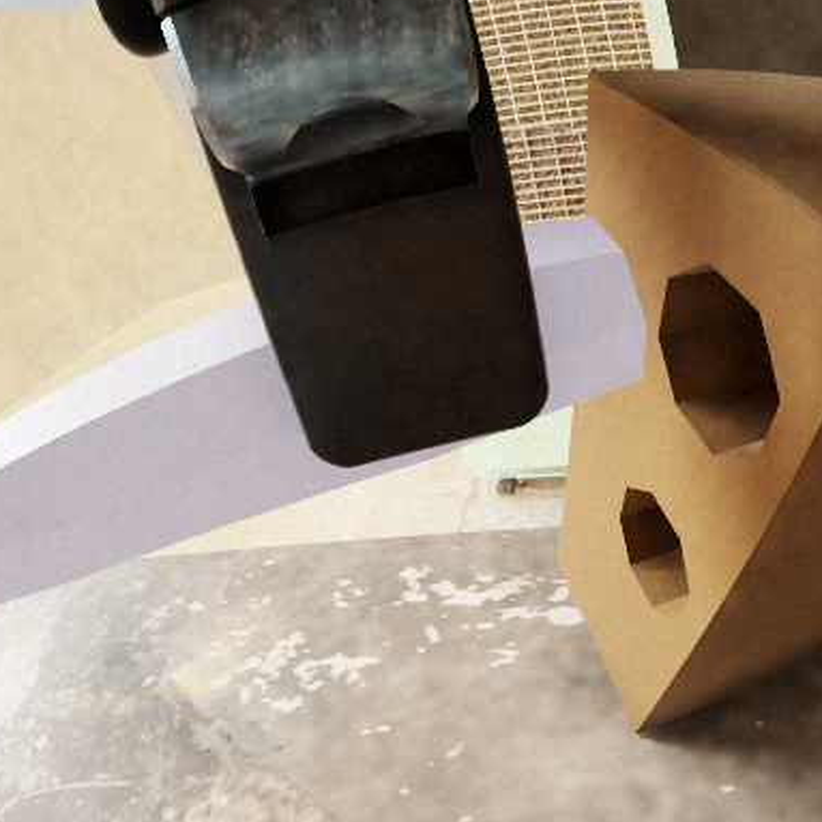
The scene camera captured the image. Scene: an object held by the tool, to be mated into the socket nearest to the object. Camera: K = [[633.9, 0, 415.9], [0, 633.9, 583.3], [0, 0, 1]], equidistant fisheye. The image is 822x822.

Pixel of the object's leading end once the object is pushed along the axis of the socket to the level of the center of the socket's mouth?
(690, 286)
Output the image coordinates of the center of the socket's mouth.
(712, 364)
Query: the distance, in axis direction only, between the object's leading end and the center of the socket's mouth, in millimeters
11 mm
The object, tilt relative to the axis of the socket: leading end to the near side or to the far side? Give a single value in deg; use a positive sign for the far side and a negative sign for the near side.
-6
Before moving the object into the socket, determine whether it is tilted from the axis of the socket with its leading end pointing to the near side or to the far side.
Near side
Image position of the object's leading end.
(607, 302)
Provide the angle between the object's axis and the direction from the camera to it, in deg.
70°
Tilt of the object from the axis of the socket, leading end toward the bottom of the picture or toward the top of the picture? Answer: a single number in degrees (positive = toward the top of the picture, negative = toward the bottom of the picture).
1
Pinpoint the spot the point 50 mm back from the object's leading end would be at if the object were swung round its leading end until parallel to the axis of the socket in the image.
(166, 435)
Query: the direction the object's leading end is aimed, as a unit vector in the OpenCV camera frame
[0.95, -0.30, -0.07]
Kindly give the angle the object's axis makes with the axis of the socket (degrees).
6°
